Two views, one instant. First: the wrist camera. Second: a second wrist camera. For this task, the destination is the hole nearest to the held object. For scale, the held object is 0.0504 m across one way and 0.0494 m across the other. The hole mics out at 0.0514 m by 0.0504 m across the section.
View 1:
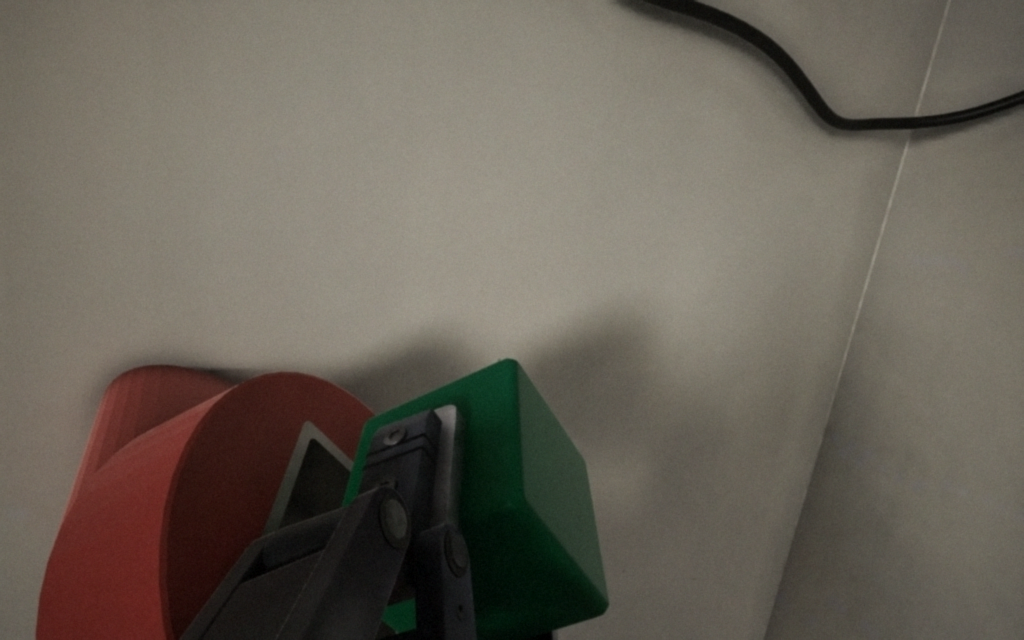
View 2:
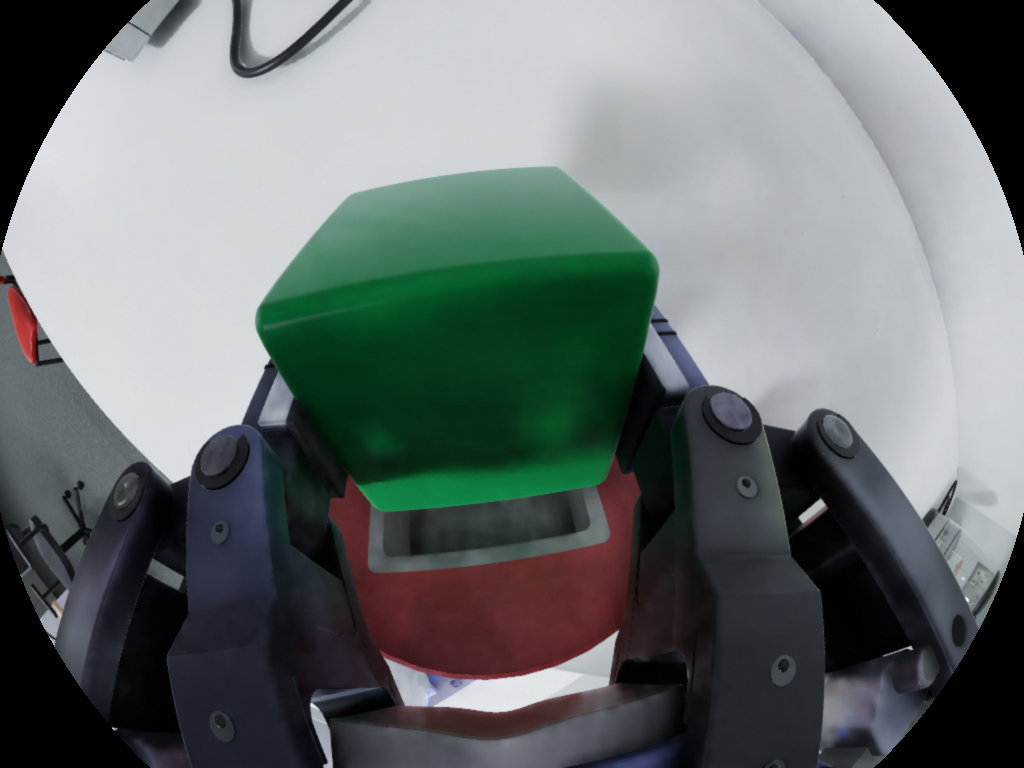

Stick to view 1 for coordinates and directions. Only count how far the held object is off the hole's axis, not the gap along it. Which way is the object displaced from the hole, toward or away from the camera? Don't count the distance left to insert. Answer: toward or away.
away

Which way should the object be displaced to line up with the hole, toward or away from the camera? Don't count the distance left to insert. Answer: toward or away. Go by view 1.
toward
